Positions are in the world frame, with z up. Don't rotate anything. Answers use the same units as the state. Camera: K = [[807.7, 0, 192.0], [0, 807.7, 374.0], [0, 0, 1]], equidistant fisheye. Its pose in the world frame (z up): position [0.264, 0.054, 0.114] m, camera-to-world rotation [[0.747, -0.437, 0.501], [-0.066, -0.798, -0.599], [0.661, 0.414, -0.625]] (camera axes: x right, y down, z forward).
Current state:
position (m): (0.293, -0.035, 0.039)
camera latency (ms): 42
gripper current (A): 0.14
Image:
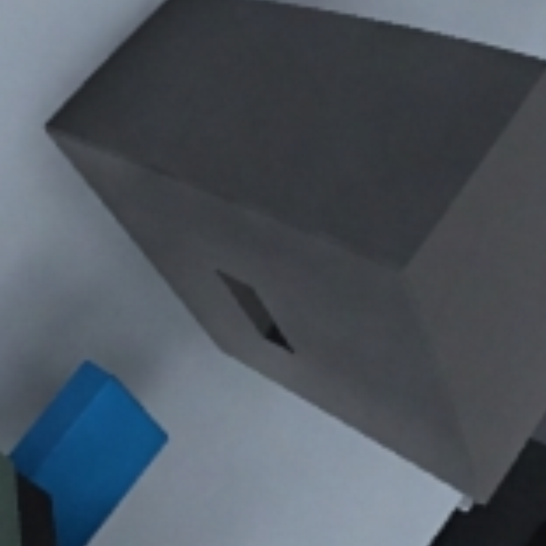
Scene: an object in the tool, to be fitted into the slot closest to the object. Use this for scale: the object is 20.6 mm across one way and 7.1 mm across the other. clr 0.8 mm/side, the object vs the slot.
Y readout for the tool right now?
-0.035
